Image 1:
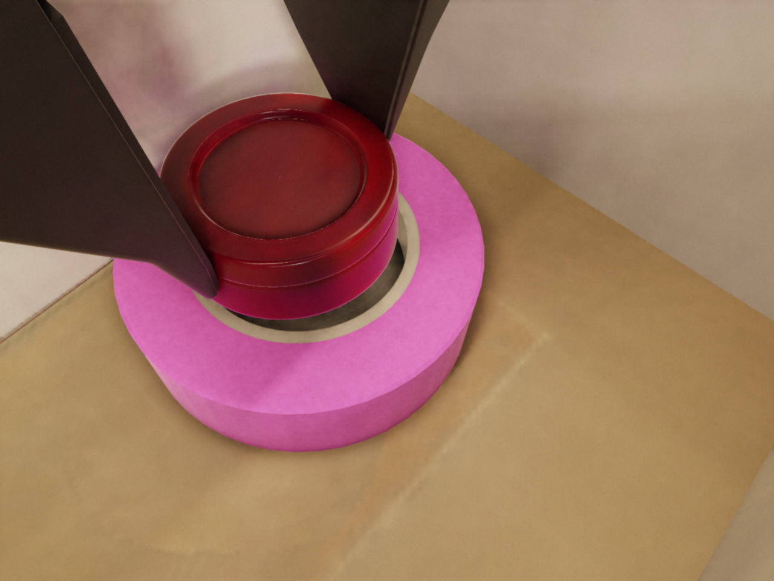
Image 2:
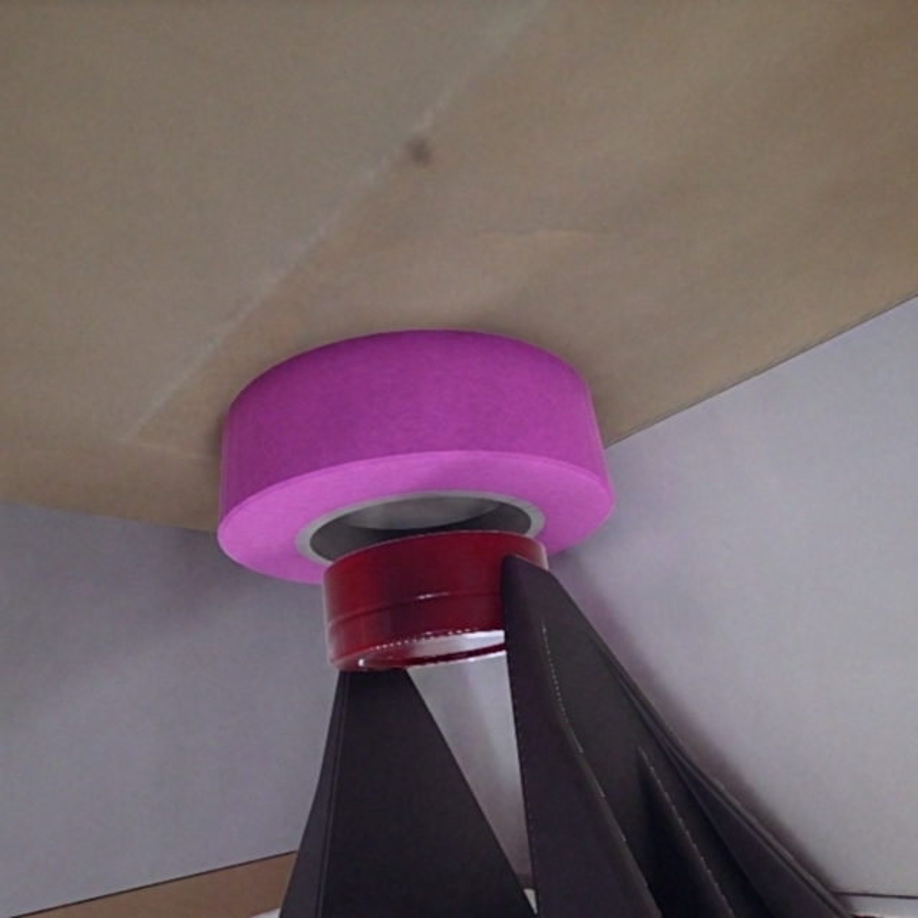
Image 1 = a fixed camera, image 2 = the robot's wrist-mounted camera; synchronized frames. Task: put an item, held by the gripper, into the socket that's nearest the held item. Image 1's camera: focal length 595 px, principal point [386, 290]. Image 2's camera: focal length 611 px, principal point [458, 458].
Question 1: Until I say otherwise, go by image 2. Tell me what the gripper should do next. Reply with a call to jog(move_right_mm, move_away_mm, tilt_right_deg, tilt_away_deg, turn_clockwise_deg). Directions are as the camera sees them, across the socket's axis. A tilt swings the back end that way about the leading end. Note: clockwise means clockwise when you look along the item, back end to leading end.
jog(-2.0, 2.4, -1, -1, 0)
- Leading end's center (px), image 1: [289, 227]
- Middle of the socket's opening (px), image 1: [302, 238]
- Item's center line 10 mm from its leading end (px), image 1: [283, 194]
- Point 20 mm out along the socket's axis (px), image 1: [294, 174]
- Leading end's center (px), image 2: [434, 566]
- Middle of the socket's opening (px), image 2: [422, 538]
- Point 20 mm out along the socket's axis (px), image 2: [431, 635]
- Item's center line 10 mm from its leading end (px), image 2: [440, 616]
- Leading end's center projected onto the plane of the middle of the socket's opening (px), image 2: [431, 533]
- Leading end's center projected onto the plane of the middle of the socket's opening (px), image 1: [293, 247]
